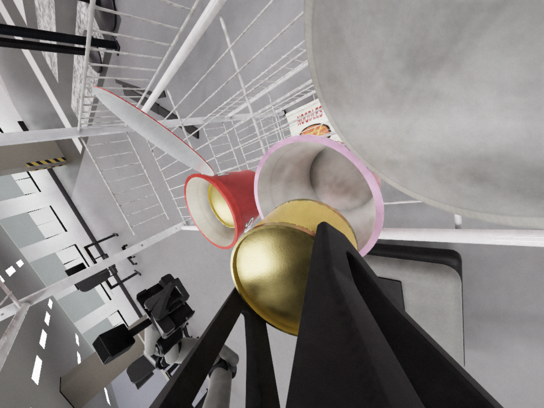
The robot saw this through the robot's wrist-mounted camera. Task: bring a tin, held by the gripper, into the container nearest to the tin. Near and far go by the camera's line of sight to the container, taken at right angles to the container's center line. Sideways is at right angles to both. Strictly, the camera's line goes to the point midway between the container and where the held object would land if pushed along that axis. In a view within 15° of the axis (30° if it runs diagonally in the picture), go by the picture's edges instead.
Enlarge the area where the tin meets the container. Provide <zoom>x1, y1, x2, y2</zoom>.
<zoom>170, 50, 480, 360</zoom>
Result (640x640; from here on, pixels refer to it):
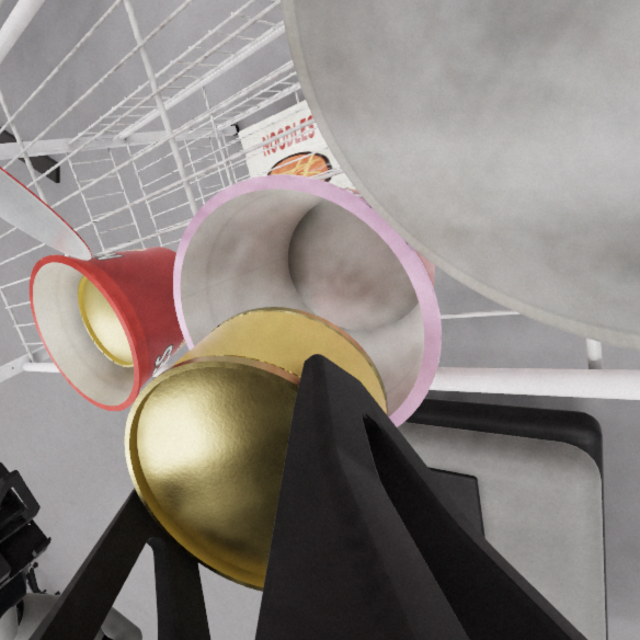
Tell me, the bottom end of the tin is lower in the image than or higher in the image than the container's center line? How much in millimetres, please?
Lower, 17.8 mm
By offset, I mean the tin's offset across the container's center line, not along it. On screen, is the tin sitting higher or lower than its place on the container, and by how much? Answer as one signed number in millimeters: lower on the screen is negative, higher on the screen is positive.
-17.8 mm
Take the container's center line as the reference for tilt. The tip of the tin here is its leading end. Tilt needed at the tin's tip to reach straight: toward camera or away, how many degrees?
Toward, 14°
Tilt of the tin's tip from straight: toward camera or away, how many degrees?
Away, 14°
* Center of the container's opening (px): (279, 324)
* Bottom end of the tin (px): (280, 400)
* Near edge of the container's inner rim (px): (369, 224)
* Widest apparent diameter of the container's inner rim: 270 px
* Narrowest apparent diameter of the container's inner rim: 214 px
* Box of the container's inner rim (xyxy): [180, 189, 422, 435]
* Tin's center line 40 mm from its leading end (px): (237, 485)
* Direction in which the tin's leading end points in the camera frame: [0.40, -0.31, 0.86]
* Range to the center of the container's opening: 13.2 cm
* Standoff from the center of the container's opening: 13.8 mm
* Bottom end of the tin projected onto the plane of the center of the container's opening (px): (300, 379)
